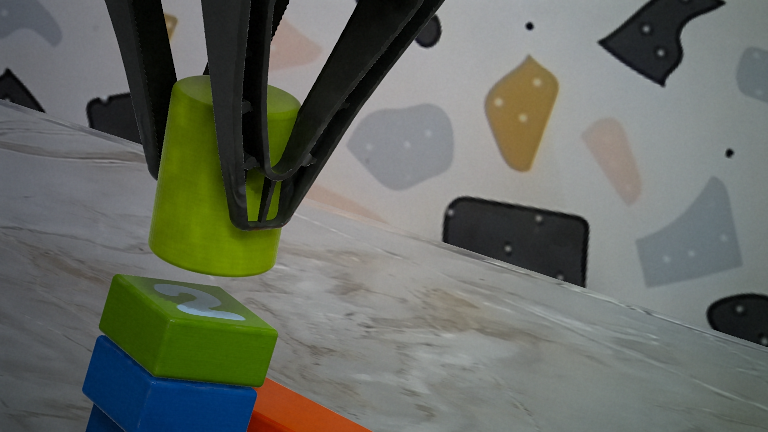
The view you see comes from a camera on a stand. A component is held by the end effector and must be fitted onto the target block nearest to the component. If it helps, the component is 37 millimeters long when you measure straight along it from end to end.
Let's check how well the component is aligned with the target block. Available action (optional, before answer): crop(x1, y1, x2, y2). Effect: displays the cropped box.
crop(30, 110, 330, 410)
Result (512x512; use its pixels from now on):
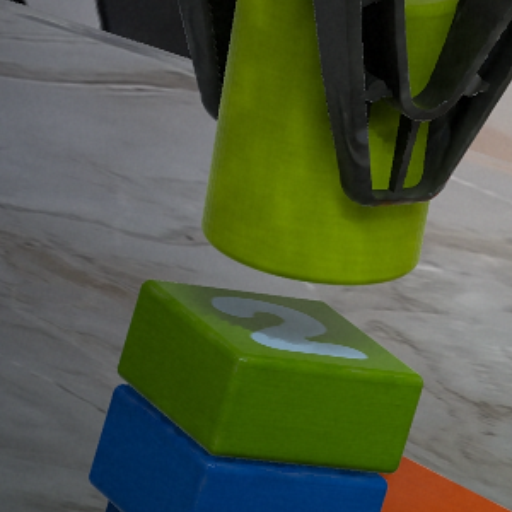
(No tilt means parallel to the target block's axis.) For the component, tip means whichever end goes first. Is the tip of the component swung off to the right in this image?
Yes.
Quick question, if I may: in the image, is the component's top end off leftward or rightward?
It is off 7° leftward.
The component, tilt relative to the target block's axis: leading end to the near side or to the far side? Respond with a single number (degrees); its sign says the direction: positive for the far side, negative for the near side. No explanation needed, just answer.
+5
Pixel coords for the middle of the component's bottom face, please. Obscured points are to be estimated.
(309, 248)
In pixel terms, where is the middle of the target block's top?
(284, 326)
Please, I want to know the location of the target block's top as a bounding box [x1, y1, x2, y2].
[138, 275, 430, 377]
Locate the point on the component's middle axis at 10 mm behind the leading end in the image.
(321, 175)
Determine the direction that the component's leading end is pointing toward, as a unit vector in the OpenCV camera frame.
[-0.17, 0.94, 0.30]
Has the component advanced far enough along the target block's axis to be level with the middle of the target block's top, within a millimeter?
no
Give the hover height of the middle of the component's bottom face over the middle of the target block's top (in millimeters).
10.9 mm
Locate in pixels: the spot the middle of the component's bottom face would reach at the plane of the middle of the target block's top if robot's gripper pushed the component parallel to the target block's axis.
(286, 326)
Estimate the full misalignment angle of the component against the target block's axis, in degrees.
9°
